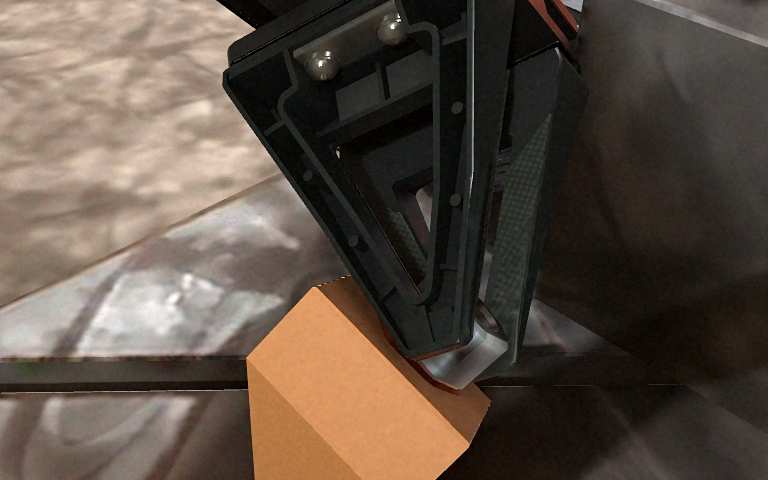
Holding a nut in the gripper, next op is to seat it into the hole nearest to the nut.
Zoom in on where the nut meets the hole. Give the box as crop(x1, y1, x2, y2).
crop(350, 290, 500, 440)
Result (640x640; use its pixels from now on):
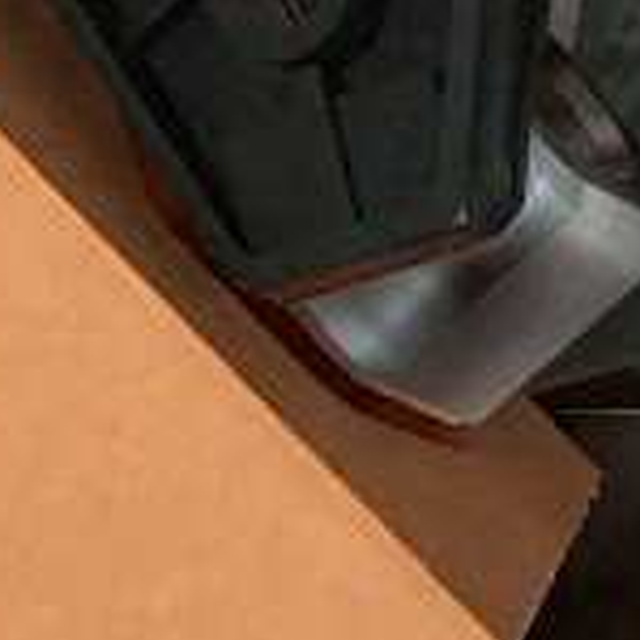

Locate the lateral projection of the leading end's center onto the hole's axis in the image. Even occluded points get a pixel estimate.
(308, 258)

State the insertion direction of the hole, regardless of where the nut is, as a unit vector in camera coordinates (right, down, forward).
[-0.67, 0.71, 0.20]

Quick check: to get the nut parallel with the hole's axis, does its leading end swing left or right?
Right

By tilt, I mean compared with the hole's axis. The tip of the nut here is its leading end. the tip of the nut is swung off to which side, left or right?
left

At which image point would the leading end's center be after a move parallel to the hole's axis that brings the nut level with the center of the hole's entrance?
(298, 279)

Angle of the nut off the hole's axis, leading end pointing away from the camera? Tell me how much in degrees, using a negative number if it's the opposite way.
1.5

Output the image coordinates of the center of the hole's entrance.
(293, 273)

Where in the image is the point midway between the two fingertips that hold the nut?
(503, 276)

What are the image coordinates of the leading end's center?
(313, 264)
